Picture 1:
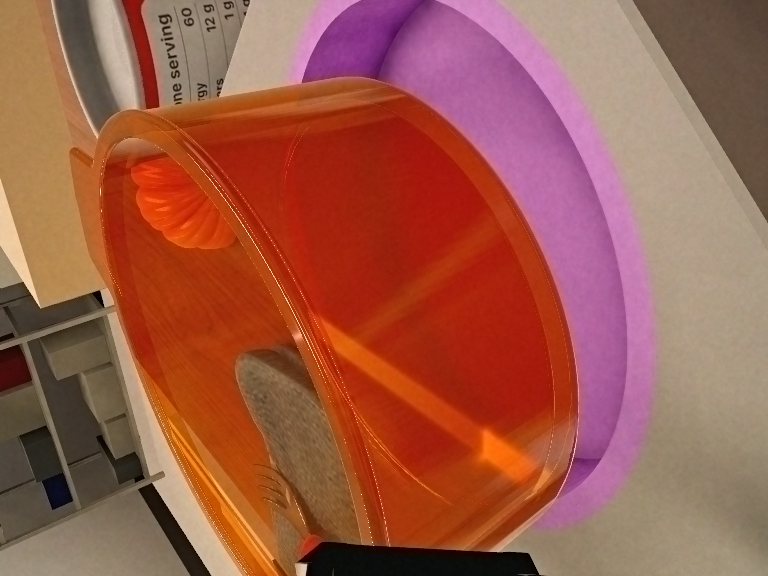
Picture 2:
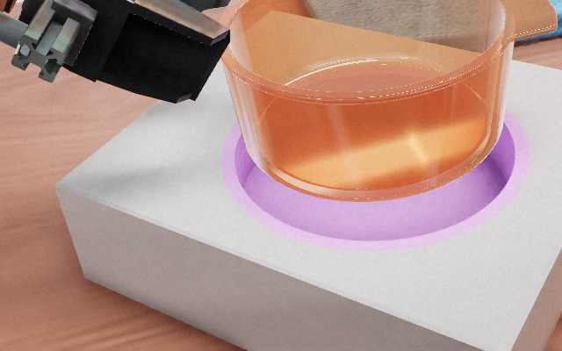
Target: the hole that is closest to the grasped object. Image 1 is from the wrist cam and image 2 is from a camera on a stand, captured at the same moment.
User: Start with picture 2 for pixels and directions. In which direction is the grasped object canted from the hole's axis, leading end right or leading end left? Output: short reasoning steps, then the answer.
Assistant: Leading end at x=370, y=124
30 mm back along its center line: x=364, y=41
If it were straight, that would be at x=368, y=41
The difference has a component of 3.9 px left
At about 3.38 px/mm, that's 3.9 / 3.38 = 1.2 mm
Its back end leans asin(1.2 / 30) = 2° that way, so its leading end points right
So: Right

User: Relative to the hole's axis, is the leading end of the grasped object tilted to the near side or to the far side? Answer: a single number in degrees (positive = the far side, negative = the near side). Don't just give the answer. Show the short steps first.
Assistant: If it were straight, the grasped object would be seen about 55° from end-on
It's seen about 56° from end-on
Its back end leans 56 - 55 = 1° to the far side, so its leading end points to the near side
So: -1

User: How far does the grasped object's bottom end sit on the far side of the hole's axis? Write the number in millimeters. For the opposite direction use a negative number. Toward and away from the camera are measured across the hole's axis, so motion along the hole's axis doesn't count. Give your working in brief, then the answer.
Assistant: Picture 2: leading end at x=370, y=124, hole at x=371, y=146
Picture 1: leading end at x=406, y=309, hole at x=421, y=264
Let g be the gap along the axis, d the offset away from picture 2's camera, and s the offset to the right in picture 2
s ≈ -0.2 mm
In picture 2 it looks 7.1 mm out along the axis: 0.8 g + 0.59 d = 7.1
In picture 1 it looks 6.4 mm across the axis (down is positive): 0.64 d - 0.77 s = 6.4
Solving: g = 1.7 mm, d = 9.8 mm
So: 9.8
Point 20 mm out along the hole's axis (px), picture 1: x=318, y=303
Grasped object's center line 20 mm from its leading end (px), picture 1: x=309, y=353
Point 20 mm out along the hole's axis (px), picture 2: x=370, y=92
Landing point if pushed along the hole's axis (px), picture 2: x=370, y=128
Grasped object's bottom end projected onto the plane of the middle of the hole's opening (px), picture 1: x=413, y=306

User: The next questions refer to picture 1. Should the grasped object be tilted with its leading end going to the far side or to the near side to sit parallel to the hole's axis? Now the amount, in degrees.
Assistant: Near side, 1°

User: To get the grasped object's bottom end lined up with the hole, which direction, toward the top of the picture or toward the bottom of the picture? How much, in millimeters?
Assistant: Up, 6.2 mm

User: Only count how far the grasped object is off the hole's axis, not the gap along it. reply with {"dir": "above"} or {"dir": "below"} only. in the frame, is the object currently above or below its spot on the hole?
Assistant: {"dir": "below"}
